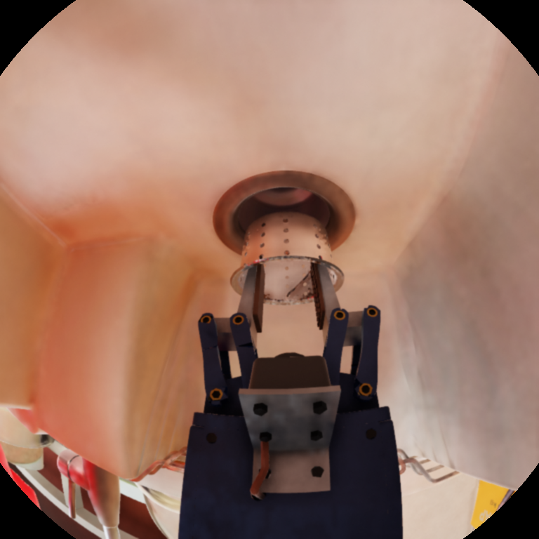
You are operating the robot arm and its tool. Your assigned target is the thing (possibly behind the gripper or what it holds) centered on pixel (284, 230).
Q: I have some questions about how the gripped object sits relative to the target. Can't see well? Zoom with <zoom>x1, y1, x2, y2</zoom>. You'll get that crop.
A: <zoom>150, 120, 370, 340</zoom>
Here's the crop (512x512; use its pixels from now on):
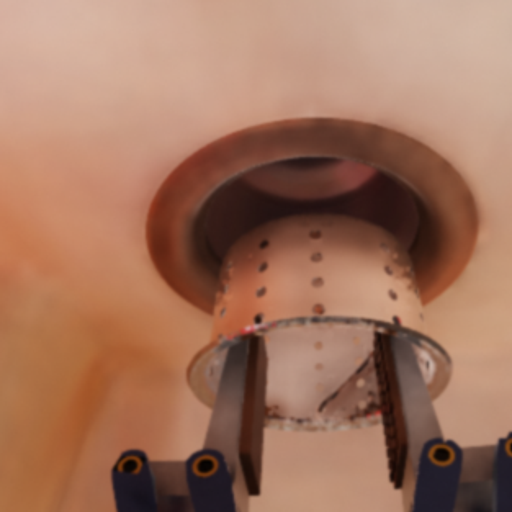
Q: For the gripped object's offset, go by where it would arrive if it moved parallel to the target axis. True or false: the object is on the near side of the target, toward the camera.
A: False
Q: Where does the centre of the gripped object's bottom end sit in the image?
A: (316,272)
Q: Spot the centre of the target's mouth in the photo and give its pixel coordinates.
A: (313,256)
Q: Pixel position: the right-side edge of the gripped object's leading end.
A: (409,270)
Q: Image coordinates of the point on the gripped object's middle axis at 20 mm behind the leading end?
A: (318,324)
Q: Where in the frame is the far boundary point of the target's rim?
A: (316,324)
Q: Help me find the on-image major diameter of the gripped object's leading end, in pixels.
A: 187
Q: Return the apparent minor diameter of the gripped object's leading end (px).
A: 112
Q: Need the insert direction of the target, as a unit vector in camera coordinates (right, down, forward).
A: [0.01, -0.88, 0.47]
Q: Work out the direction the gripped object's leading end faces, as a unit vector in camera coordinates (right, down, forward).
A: [0.01, -0.88, 0.47]
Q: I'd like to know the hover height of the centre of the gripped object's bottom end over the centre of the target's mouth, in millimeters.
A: 5.4
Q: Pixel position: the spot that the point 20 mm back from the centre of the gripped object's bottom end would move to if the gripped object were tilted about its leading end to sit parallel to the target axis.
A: (318,324)
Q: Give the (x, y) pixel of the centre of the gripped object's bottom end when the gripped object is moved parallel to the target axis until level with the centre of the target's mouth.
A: (316,260)
